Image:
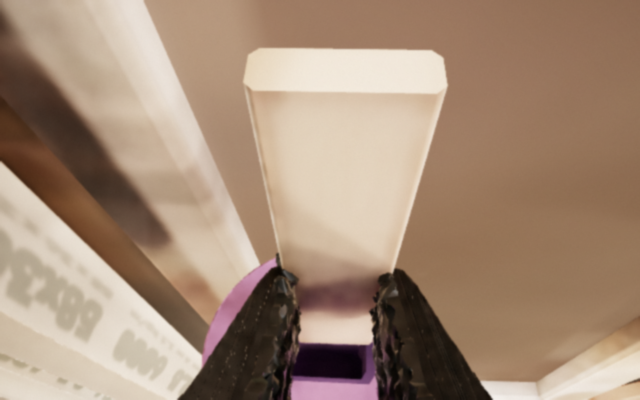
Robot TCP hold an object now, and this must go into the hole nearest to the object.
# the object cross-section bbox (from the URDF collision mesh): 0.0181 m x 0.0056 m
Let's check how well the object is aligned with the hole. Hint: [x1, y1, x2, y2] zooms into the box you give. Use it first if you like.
[210, 160, 440, 390]
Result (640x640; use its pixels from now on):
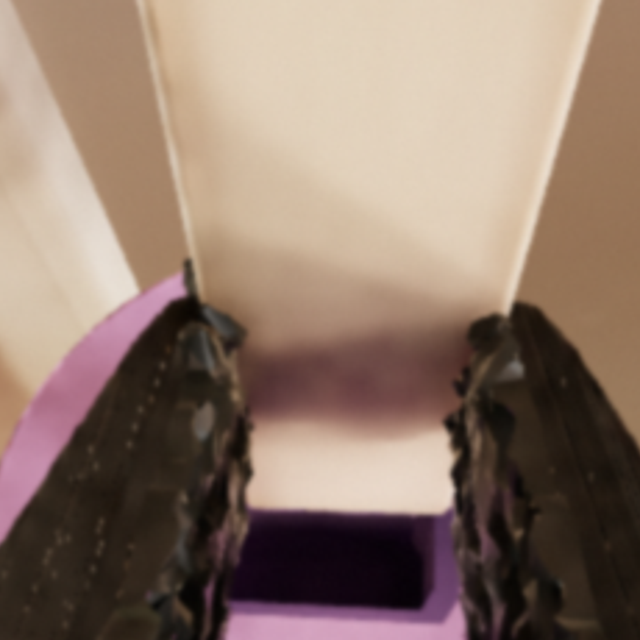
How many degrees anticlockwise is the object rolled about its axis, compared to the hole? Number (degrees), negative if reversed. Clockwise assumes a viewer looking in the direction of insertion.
1
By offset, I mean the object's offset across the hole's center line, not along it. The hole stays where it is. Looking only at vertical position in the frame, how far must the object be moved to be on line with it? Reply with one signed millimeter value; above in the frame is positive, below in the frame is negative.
-2.3 mm
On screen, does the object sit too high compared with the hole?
Yes
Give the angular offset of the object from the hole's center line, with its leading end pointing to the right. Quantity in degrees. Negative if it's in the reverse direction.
-1
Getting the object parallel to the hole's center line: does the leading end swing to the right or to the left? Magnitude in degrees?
Right, 1°
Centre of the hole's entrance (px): (304, 539)
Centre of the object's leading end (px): (347, 477)
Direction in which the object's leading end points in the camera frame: [0.02, 0.54, 0.84]
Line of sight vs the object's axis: 16°
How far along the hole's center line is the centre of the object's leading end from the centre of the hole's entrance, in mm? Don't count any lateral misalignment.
Hard to tell from nearly end-on: about 4 to 17 mm. A side view would help.
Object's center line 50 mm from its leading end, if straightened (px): (342, 199)
